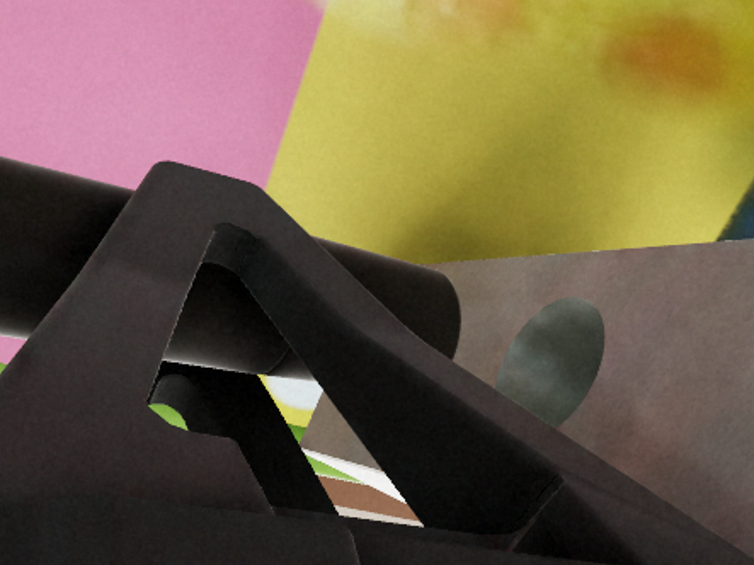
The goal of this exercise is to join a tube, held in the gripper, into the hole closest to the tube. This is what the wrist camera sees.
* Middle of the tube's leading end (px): (425, 332)
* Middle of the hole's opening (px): (547, 366)
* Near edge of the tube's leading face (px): (459, 350)
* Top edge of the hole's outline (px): (584, 298)
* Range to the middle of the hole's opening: 16.6 cm
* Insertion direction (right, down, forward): [0.81, 0.48, 0.34]
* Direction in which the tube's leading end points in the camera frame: [0.87, 0.22, 0.44]
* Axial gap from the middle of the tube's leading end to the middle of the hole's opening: 23.6 mm
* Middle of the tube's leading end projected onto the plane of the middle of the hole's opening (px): (548, 401)

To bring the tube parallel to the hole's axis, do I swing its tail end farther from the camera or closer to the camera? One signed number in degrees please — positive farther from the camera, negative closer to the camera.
7

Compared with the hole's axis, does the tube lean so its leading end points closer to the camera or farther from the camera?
Farther

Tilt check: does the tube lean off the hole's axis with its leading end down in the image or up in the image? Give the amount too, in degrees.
Up, 15 degrees

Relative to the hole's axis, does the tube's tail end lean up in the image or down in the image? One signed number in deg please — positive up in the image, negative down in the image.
-15

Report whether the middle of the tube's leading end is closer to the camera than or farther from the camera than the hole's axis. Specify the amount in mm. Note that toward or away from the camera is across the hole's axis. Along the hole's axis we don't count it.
Closer, 4.7 mm

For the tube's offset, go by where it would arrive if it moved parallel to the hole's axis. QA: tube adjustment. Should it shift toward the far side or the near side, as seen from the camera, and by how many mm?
Far side, 4.7 mm
